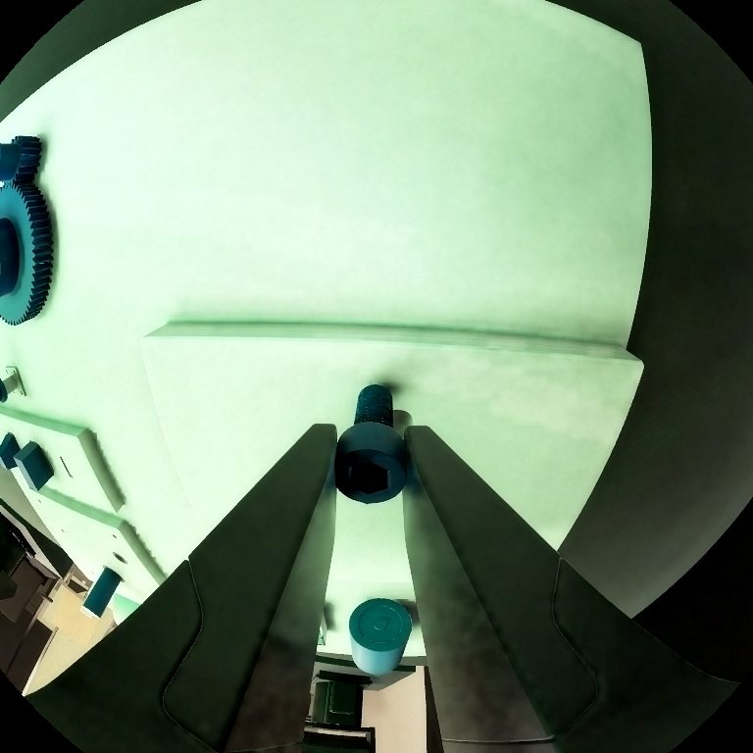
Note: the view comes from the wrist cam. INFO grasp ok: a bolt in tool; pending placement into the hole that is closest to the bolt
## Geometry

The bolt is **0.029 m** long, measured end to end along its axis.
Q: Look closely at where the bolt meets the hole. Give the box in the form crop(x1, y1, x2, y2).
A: crop(270, 320, 460, 510)
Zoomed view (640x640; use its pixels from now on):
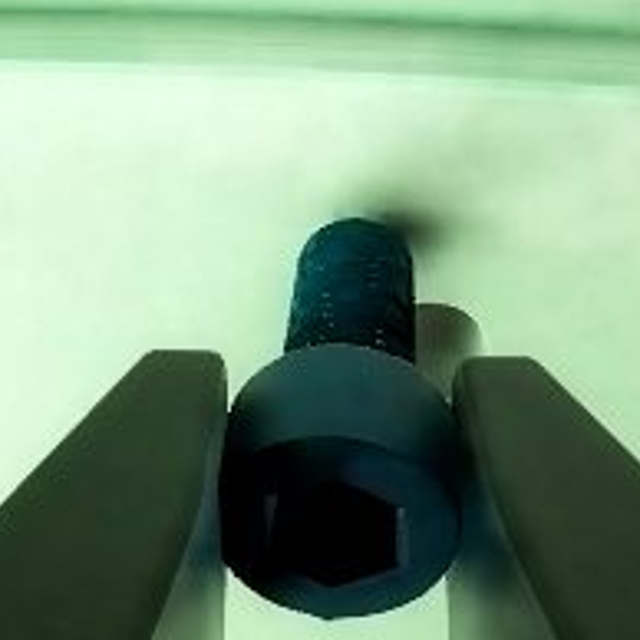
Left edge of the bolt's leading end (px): [297, 264]

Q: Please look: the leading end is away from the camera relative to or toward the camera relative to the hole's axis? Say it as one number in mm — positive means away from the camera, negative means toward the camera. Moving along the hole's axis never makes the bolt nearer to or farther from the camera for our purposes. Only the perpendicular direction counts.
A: -9.6

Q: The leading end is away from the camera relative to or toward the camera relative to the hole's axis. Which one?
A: Toward

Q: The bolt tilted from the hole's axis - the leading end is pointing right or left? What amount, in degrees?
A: Right, 1°
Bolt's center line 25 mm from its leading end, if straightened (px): [341, 495]
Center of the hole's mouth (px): [429, 354]

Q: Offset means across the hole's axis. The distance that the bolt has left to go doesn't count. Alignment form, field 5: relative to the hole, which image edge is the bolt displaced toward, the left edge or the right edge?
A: Left edge
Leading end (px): [356, 265]
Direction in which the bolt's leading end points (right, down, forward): [0.04, -0.43, 0.90]
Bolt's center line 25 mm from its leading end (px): [333, 496]
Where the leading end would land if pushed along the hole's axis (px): [357, 245]
